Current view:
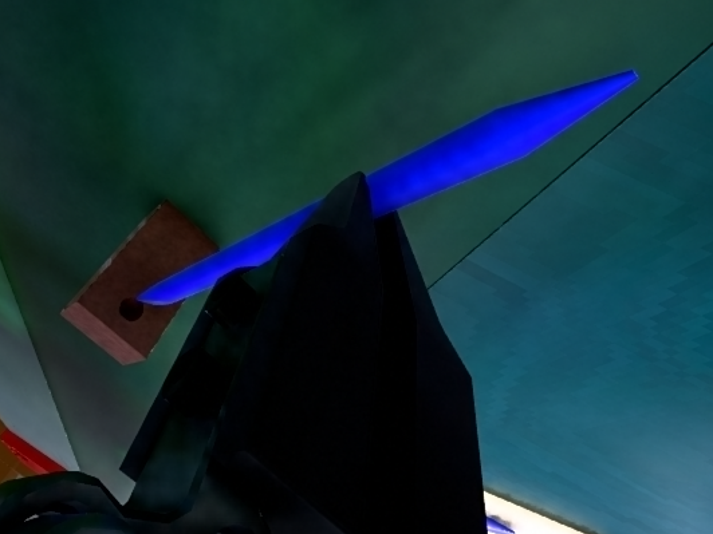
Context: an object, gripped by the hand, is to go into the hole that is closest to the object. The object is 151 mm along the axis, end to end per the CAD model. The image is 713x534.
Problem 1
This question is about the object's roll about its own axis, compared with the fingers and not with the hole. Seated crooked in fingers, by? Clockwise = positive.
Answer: -25.0°

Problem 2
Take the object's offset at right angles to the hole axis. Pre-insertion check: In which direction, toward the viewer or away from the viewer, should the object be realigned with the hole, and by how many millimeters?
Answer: Toward the viewer, 2.4 mm
